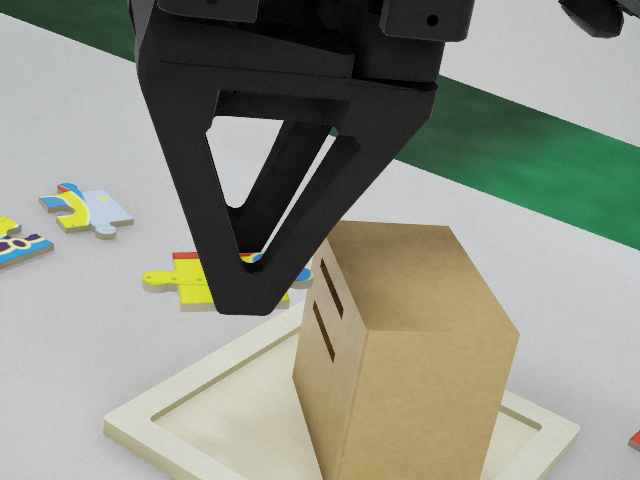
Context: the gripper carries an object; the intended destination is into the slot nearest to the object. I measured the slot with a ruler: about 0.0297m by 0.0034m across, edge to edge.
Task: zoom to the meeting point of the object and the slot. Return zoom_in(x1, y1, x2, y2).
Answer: zoom_in(80, 100, 410, 430)
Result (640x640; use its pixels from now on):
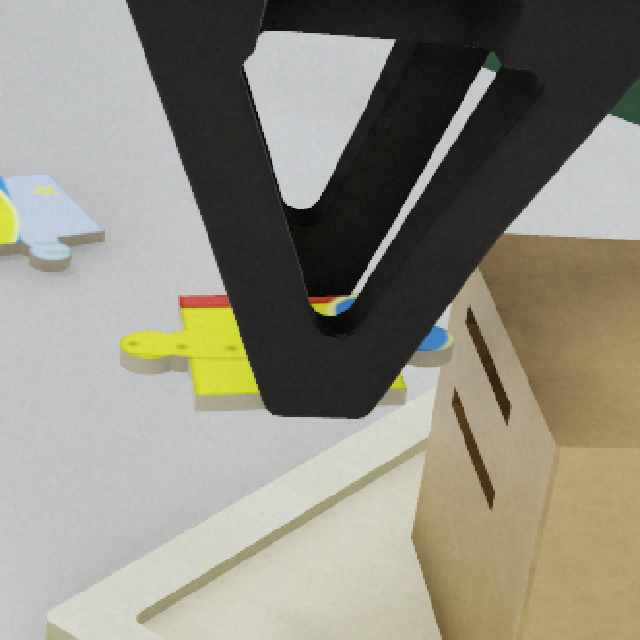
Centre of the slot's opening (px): [487, 362]
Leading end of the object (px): [452, 344]
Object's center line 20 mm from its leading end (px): [315, 348]
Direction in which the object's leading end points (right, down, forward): [0.98, -0.02, 0.21]
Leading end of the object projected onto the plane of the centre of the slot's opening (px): [490, 346]
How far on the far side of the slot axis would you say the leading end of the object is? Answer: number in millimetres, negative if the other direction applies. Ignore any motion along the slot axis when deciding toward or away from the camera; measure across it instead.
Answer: -1
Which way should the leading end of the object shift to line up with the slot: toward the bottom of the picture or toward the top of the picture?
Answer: Down
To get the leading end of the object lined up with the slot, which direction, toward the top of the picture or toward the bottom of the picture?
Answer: Down
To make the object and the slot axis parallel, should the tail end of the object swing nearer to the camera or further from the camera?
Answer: Nearer
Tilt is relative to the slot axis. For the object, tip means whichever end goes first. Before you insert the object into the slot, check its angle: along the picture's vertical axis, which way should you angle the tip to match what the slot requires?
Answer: Down
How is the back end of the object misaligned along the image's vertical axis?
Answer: Tilted down
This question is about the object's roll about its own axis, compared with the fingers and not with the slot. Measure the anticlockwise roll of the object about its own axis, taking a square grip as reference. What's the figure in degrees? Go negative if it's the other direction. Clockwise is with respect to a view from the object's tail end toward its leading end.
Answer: 1
